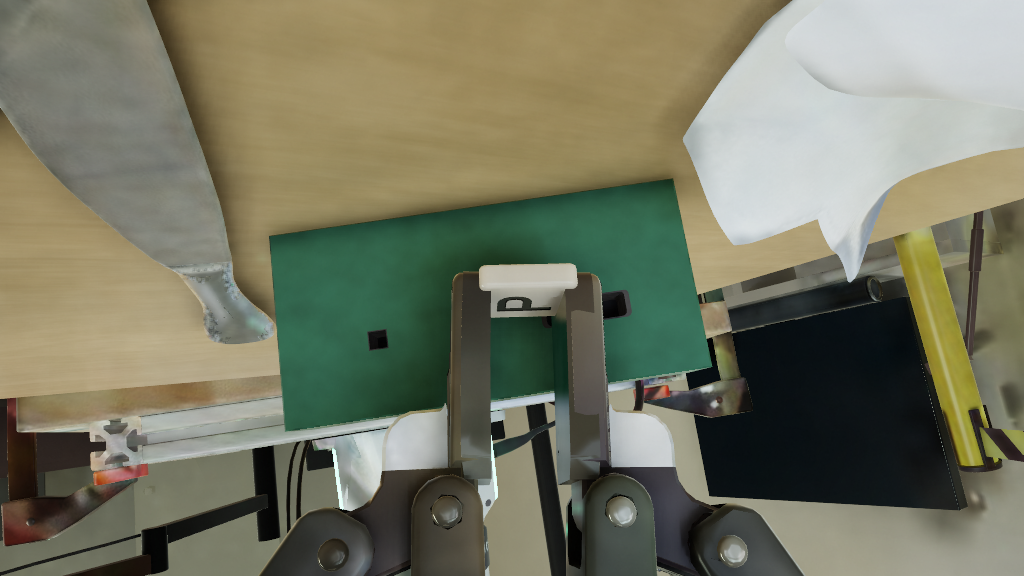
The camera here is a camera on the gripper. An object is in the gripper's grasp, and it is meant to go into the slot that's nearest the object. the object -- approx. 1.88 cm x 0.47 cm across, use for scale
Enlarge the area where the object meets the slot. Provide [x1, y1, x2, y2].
[300, 190, 630, 520]
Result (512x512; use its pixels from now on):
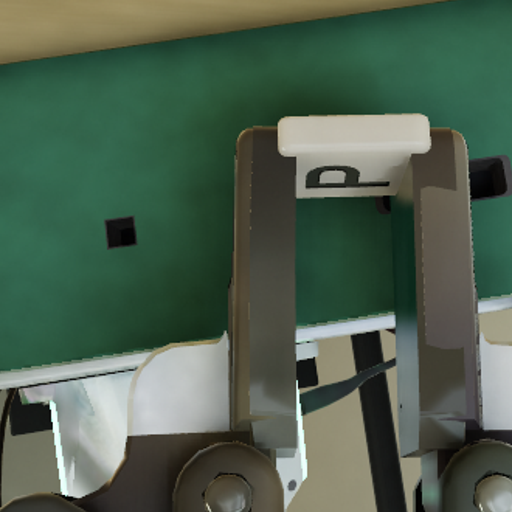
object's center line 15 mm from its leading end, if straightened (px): [346, 163]
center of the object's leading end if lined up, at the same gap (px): [460, 160]
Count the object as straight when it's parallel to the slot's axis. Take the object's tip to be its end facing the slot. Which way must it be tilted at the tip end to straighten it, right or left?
right
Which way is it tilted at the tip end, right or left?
left
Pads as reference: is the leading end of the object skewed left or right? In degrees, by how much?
0 degrees
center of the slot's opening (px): [443, 184]
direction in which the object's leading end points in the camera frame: [-0.06, 0.36, 0.93]
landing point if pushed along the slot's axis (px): [341, 204]
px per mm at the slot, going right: 6.2
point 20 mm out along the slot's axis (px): [459, 161]
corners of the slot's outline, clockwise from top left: [378, 175], [501, 157], [508, 193], [384, 212]
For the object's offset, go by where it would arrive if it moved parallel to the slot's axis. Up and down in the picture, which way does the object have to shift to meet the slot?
Up
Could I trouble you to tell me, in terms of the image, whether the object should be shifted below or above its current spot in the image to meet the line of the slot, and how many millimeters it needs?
Above, 3 mm
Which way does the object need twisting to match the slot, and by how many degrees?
Counterclockwise, 6°
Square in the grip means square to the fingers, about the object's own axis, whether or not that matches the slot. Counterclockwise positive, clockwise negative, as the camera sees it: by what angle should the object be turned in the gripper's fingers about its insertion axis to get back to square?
-2°
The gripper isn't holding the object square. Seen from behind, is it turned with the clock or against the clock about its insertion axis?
It's turned against the clock.
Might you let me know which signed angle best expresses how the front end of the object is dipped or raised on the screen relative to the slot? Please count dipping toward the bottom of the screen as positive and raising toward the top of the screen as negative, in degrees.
+10°
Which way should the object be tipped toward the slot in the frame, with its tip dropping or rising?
rising
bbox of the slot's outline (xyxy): [378, 157, 508, 212]
